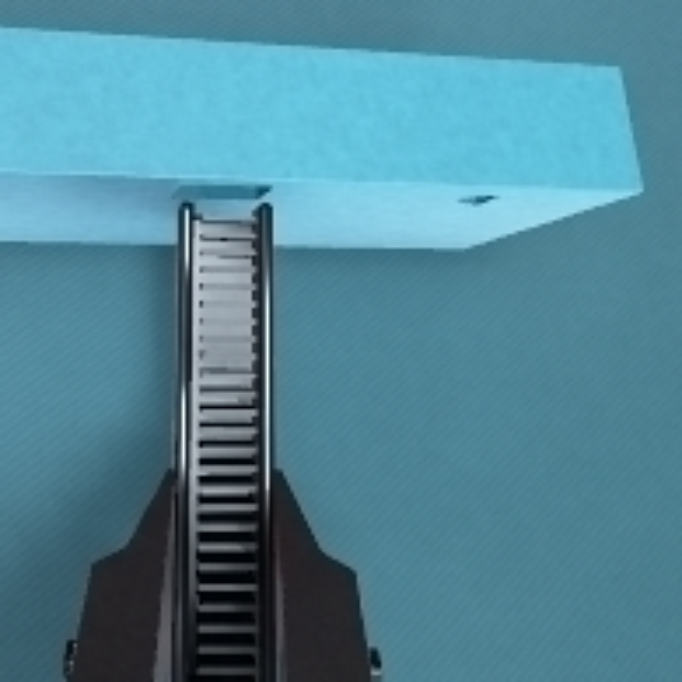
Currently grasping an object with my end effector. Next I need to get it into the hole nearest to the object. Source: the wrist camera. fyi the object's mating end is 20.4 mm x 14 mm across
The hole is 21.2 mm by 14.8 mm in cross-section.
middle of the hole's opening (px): (221, 192)
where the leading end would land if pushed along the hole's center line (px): (223, 189)
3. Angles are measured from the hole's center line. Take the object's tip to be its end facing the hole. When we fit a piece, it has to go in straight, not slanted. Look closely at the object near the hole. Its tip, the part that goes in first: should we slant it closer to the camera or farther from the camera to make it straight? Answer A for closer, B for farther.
B
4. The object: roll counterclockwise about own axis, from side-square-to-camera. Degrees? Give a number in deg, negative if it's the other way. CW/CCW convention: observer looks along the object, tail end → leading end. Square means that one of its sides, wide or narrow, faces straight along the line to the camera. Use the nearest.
-5
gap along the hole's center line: 3.5 mm
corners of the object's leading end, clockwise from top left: (180, 200), (274, 202), (264, 208), (177, 206)
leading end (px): (224, 204)
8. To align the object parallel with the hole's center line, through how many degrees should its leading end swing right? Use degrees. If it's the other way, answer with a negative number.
-2
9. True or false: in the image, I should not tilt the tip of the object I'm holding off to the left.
False
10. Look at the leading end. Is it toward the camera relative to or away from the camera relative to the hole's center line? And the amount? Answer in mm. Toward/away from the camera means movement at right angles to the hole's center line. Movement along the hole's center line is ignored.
Can't tell exactly from this view: probably between 8.0 mm toward and 8.0 mm away. A closer look or another angle would help.
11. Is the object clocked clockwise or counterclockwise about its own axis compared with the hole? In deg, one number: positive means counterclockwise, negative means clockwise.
8
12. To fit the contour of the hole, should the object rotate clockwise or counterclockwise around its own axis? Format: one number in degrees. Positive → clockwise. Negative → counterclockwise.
8
